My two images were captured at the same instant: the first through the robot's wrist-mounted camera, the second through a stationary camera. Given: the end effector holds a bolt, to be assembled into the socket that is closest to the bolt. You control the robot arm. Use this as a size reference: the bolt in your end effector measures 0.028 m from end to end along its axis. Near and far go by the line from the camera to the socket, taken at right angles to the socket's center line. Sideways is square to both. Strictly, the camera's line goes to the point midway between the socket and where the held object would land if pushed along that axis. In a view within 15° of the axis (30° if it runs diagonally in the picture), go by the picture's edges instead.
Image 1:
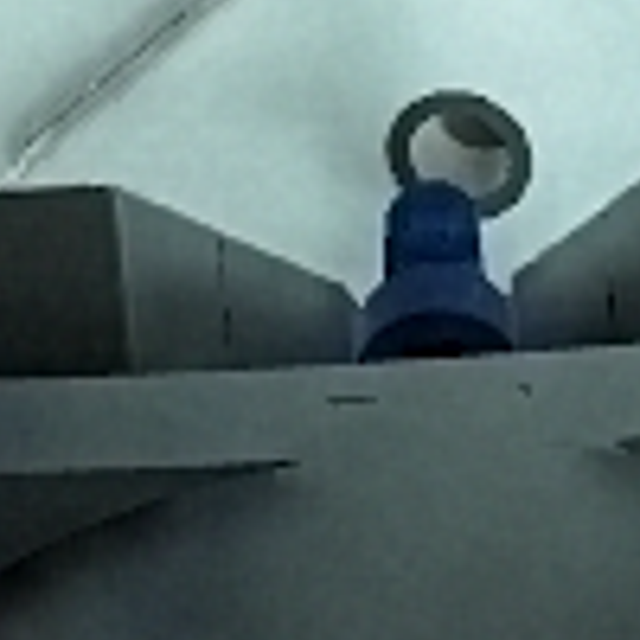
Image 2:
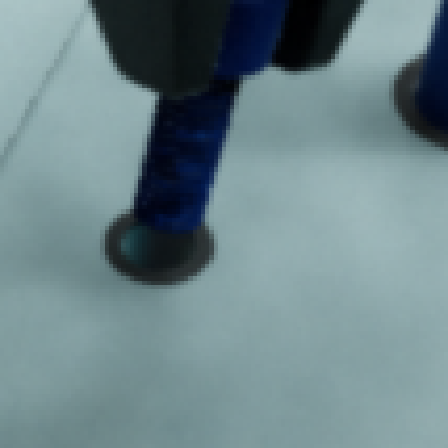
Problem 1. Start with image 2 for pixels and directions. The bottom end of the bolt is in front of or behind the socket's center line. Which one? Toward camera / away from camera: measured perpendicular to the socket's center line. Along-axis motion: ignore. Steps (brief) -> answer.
Image 2: leading end at (167, 216), socket at (158, 243)
Image 1: leading end at (432, 223), socket at (458, 157)
Let g be the gap along the axis, d the offset away from image 2's camera, and s the offset to the right in image 2
s ≈ 0.7 mm
In image 2 it looks 3.1 mm out along the axis: 0.7 g + 0.72 d = 3.1
In image 1 it looks 6.1 mm out along the axis: 0.51 g - 0.84 d + 0.19 s = 6.1
Solving: g = 7.2 mm, d = -2.7 mm
Answer: in front
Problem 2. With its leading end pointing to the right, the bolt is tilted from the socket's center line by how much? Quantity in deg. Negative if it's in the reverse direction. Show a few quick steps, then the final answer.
Leading end at (167, 216)
10 mm back along its center line: (186, 138)
If it were straight, that would be at (172, 148)
The difference has a component of 13.2 px to the right
At about 9.48 px/mm, that's 13.2 / 9.48 = 1.4 mm
Its back end leans asin(1.4 / 10) = 8° that way, so its leading end points to the left
Answer: -8
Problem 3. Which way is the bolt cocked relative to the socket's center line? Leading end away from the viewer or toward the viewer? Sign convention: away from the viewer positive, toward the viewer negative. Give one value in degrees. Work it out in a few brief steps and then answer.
Leading end at (167, 216)
10 mm back along its center line: (186, 138)
If it were straight, that would be at (172, 148)
The difference has a component of 12.3 px away from the viewer
At about 6.36 px/mm, that's 12.3 / 6.36 = 1.9 mm
Its back end leans asin(1.9 / 10) = 11° that way, so its leading end points toward the viewer
Answer: -11
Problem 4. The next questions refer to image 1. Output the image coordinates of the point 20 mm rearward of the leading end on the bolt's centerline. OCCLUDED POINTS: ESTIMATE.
(436, 332)
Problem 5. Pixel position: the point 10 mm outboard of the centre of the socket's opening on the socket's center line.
(435, 213)
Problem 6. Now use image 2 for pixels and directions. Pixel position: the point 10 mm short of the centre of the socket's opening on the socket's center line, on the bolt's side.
(163, 181)
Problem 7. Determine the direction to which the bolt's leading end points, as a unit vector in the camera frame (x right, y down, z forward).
[-0.11, 0.72, 0.69]
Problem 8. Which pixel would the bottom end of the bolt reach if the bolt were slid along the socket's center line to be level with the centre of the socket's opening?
(163, 260)
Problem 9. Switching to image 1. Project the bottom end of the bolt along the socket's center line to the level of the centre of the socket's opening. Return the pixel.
(449, 183)
